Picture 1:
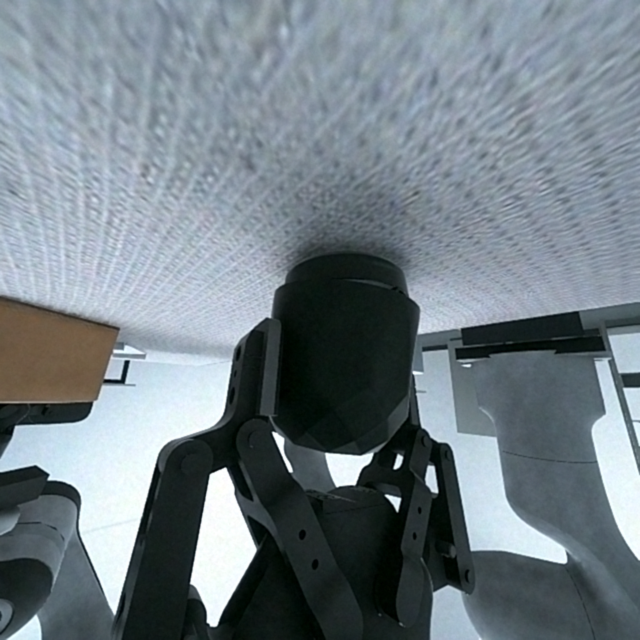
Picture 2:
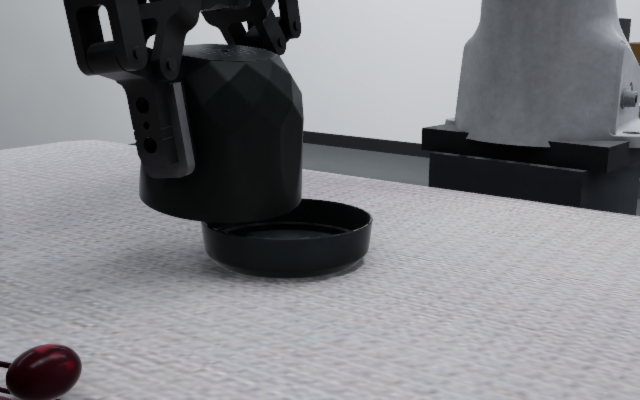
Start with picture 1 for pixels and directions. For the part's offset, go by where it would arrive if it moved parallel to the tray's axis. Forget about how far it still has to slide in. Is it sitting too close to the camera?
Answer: Yes
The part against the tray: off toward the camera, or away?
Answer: toward the camera
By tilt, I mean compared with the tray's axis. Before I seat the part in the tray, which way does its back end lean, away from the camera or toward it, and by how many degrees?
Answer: Away from the camera, by 2 degrees.
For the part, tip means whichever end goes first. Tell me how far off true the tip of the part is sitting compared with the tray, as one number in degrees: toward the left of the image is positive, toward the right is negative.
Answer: -7°
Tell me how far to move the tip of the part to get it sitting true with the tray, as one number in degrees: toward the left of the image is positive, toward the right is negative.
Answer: 7°
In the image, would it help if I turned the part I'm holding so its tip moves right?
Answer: No
